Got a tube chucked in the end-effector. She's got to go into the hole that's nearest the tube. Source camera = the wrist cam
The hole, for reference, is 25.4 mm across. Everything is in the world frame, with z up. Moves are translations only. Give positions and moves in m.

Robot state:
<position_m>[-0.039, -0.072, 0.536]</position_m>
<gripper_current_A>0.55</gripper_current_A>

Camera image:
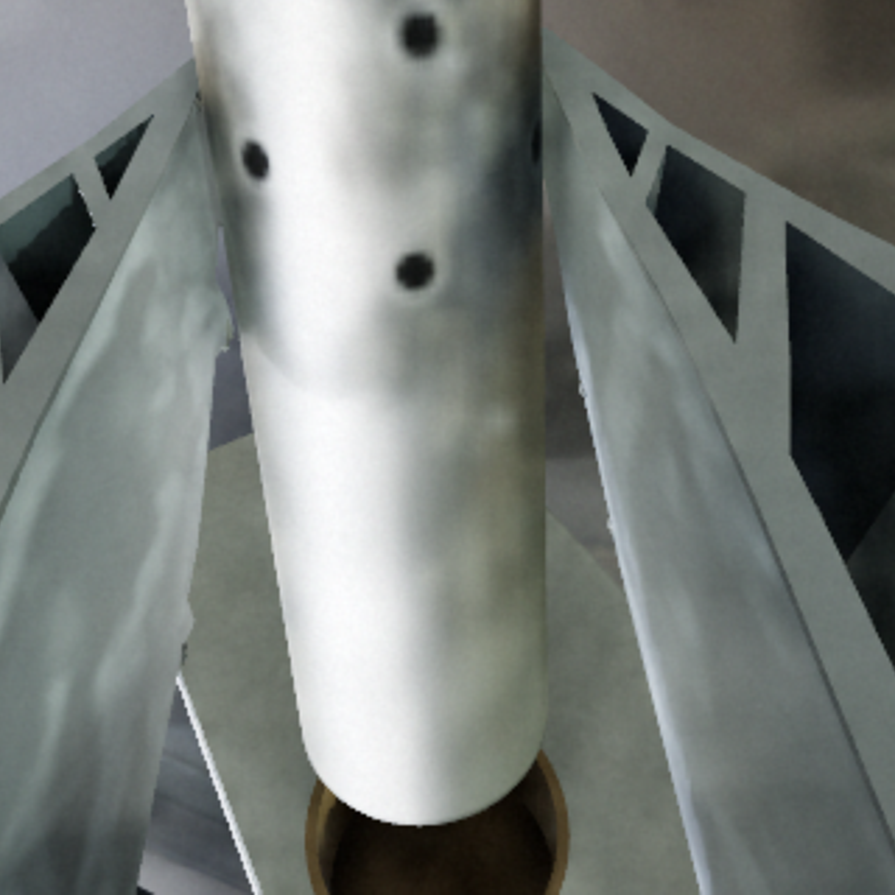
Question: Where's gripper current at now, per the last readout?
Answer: 0.55 A
